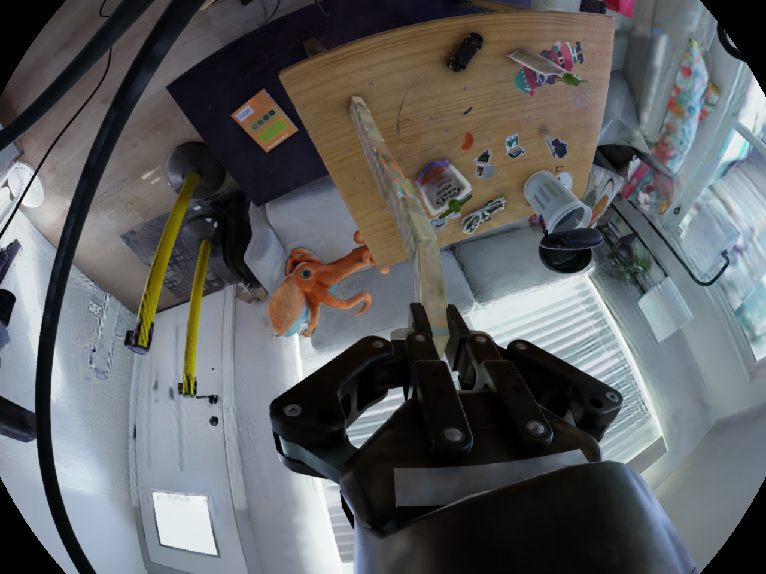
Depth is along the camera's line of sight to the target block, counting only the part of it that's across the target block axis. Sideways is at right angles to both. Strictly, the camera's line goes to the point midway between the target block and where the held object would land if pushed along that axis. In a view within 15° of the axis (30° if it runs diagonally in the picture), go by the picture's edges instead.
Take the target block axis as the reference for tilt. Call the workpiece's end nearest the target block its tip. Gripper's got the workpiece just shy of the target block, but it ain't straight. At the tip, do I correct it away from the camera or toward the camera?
Toward
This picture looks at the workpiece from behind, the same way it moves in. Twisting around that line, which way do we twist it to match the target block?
Clockwise.
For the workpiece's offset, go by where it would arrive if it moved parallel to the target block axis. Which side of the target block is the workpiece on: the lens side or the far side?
the lens side
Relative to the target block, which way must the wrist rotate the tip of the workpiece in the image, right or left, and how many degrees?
Left, 11 degrees
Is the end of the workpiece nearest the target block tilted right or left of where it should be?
right
